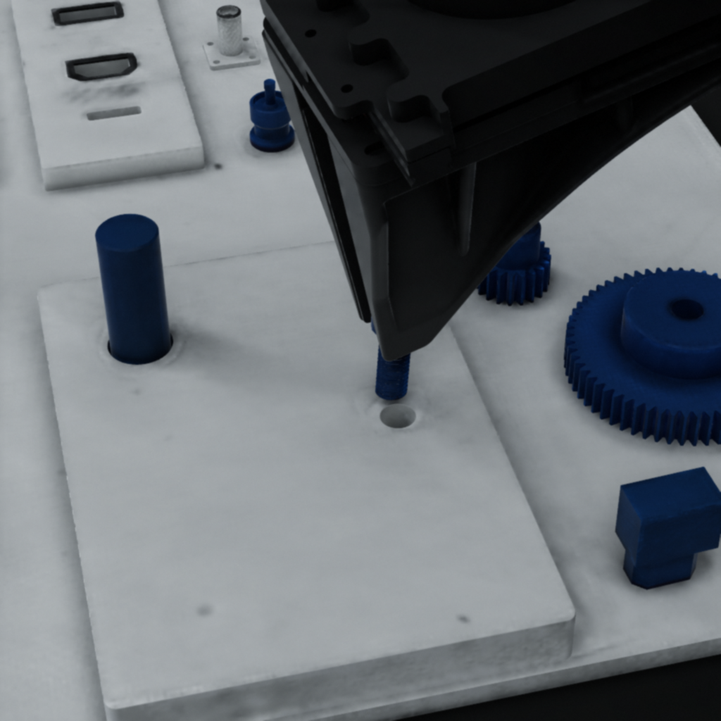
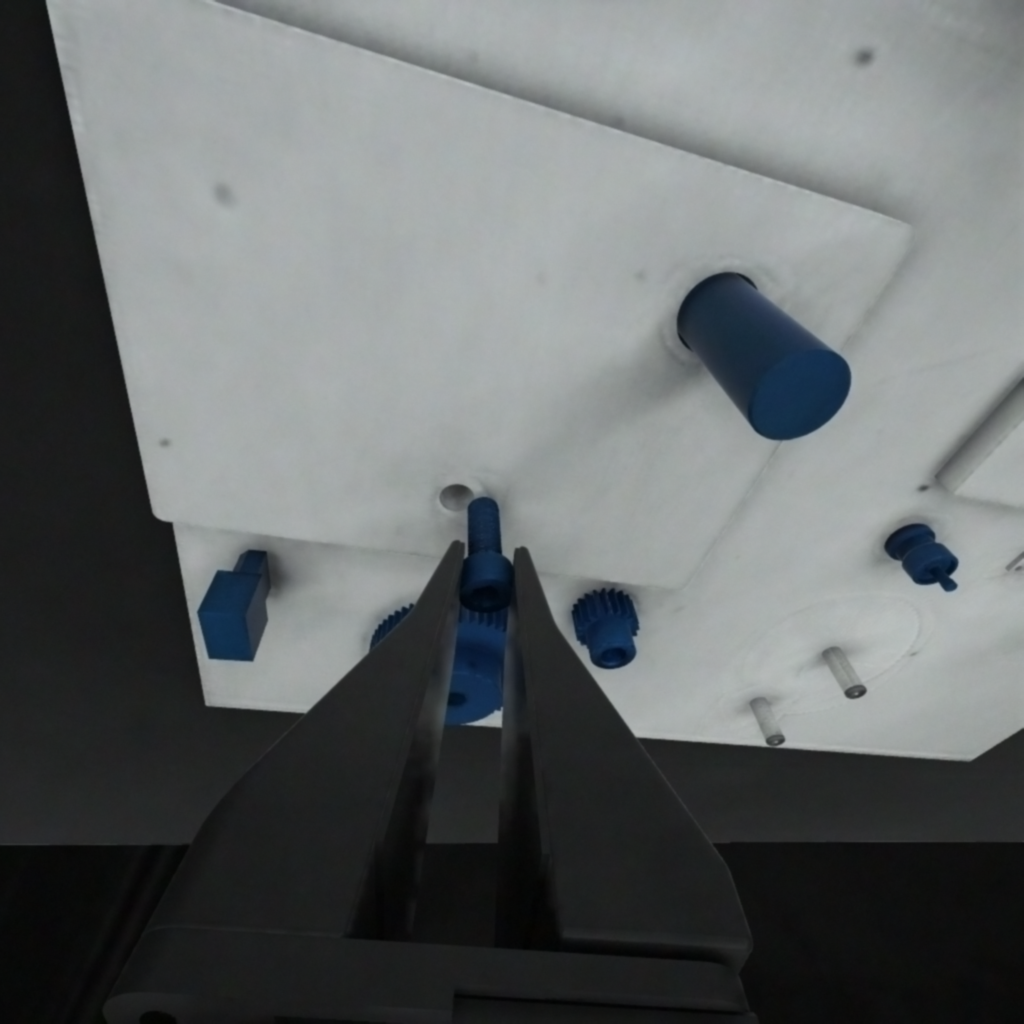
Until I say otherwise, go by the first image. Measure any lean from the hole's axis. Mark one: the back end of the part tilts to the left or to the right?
right
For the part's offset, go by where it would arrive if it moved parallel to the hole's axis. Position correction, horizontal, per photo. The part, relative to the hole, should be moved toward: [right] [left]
Right
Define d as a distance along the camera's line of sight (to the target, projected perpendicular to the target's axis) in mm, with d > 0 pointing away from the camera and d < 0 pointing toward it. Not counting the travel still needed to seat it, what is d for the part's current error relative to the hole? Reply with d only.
6.7
